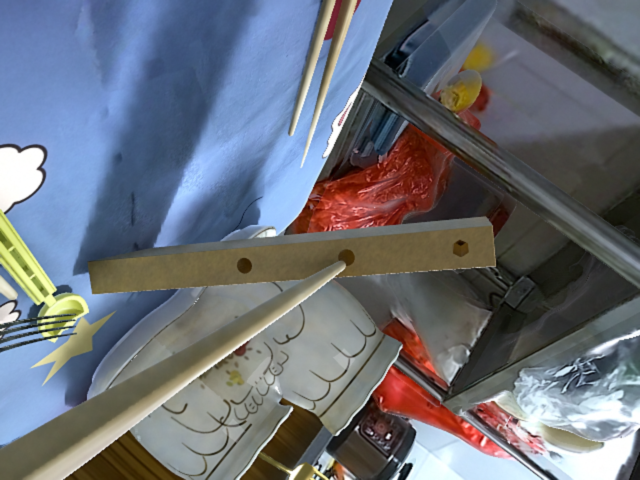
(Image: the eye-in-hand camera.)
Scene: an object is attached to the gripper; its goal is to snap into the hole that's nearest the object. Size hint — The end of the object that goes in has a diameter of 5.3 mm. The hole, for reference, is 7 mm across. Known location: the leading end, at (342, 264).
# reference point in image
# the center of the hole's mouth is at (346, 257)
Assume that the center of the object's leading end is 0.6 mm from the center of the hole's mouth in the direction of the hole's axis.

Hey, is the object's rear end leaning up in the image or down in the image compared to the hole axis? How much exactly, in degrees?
down, 1 degree

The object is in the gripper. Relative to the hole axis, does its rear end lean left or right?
left

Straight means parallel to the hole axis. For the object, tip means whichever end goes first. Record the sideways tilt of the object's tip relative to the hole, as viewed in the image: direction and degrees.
Right, 3°

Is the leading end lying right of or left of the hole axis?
left

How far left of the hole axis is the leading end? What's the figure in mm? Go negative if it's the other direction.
1.7

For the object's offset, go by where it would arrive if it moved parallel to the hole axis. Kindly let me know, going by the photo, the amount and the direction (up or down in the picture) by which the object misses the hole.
Down, 3.0 mm

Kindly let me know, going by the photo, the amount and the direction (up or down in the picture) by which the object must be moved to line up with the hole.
Up, 3.0 mm

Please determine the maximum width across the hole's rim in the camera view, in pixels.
17 px

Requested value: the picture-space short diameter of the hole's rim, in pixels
16 px

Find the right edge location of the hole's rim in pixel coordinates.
(354, 257)

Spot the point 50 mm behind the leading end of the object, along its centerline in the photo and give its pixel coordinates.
(301, 290)

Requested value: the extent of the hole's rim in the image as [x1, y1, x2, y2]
[338, 249, 354, 266]

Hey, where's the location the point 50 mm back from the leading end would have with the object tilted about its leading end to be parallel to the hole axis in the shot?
(309, 287)

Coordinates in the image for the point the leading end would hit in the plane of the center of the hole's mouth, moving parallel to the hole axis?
(342, 264)
